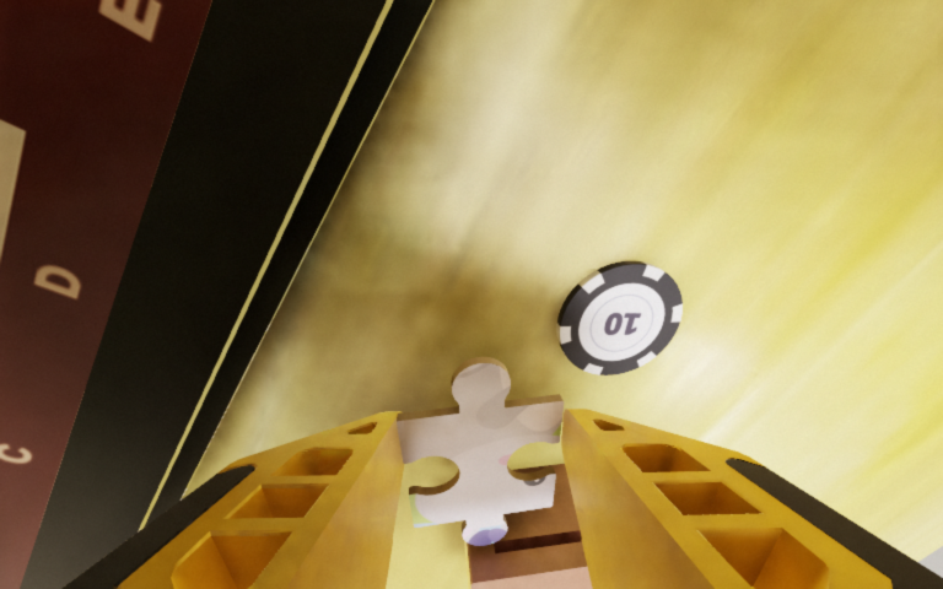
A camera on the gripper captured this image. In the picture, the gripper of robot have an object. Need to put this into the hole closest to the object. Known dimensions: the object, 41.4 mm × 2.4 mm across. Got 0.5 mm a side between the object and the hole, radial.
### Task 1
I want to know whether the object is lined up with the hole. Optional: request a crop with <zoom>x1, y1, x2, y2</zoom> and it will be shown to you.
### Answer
<zoom>260, 179, 670, 589</zoom>
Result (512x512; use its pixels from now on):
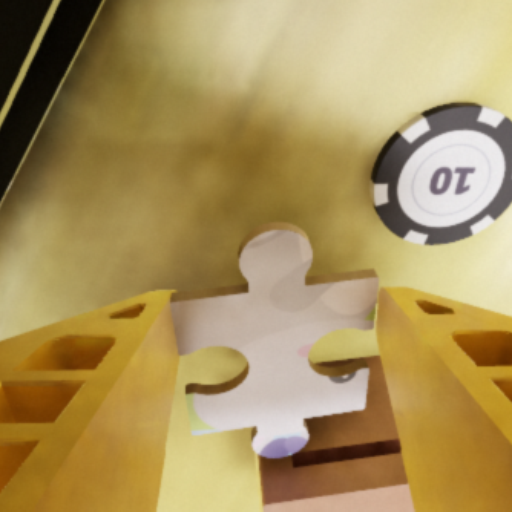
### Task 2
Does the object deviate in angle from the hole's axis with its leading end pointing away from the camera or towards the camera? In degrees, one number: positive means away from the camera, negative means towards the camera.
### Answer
1
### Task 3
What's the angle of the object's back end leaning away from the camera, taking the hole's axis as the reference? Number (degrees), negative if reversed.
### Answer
-1
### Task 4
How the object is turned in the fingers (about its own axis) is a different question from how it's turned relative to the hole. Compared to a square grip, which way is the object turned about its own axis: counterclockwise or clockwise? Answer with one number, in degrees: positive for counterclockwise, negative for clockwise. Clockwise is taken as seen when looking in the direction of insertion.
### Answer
7
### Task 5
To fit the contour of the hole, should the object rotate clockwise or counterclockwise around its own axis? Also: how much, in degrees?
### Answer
clockwise, 1°
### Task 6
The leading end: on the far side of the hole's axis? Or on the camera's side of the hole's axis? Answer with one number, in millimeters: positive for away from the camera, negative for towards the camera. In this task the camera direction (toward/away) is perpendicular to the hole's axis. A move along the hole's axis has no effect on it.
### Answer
-6
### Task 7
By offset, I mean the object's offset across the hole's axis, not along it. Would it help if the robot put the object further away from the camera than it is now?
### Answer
Yes
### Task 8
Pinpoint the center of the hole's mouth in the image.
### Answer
[373, 449]
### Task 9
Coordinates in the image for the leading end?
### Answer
[280, 452]
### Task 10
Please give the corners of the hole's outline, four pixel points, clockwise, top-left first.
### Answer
[291, 453], [448, 432], [454, 445], [293, 467]
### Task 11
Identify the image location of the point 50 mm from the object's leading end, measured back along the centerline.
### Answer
[276, 307]
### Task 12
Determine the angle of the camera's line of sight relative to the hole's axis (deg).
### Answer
32°
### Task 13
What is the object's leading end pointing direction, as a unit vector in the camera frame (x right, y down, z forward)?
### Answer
[0.03, 0.89, 0.45]
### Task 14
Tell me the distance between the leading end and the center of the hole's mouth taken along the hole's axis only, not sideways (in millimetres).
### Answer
3 mm
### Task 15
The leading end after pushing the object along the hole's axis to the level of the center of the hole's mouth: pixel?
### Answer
[280, 459]
